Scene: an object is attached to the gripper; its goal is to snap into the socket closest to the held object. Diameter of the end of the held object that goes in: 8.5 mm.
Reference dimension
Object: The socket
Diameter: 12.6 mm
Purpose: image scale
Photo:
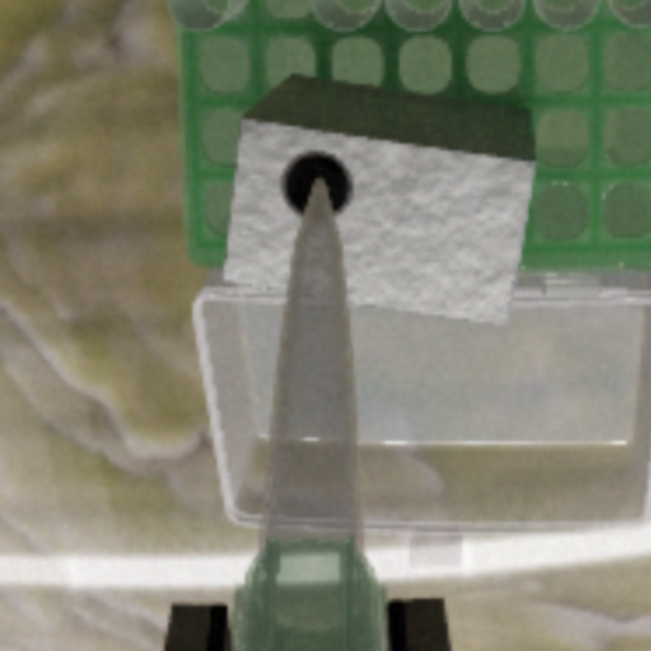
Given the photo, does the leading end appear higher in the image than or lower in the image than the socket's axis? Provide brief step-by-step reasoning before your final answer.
Leading end at [319, 181], socket at [316, 186]
Gap along the axis ≈ 2.3 mm
Pushed straight in, it lands at [321, 179]
Its miss has a component of 7.3 px toward the top of the picture
Scale that way ≈ 4.9 px/mm
Offset = 7.3 / 4.9 = 1.5 mm
Answer: higher
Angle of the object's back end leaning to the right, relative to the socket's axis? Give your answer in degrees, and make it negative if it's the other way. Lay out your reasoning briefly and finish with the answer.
Leading end at [319, 181]
50 mm back along its center line: [317, 284]
If it were straight, that would be at [271, 256]
The difference has a component of 44.7 px to the right
At about 6.35 px/mm, that's 44.7 / 6.35 = 7.0 mm
Its back end leans asin(7.0 / 50) = 8° that way, so its leading end points to the left
Answer: 8
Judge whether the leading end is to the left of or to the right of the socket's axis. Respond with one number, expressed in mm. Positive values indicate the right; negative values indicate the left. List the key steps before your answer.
Leading end at [319, 181], socket at [316, 186]
Gap along the axis ≈ 2.3 mm
Pushed straight in, it lands at [321, 179]
Its miss has a component of 4.7 px to the right
Scale that way ≈ 5.02 px/mm
Offset = 4.7 / 5.02 = 0.9 mm
Answer: 0.9
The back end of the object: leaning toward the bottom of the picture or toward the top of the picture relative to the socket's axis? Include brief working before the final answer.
Leading end at [319, 181]
50 mm back along its center line: [317, 284]
If it were straight, that would be at [271, 256]
The difference has a component of 27.5 px toward the bottom of the picture
At about 6.04 px/mm, that's 27.5 / 6.04 = 4.6 mm
Its back end leans asin(4.6 / 50) = 5° that way, so its leading end points toward the top of the picture
Answer: down
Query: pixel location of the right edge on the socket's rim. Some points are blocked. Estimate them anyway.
[348, 187]
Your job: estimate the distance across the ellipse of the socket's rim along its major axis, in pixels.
64
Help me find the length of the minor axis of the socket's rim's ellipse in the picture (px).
61
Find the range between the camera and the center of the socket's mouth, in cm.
24.1 cm
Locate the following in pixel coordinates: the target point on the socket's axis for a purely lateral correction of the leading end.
[315, 189]
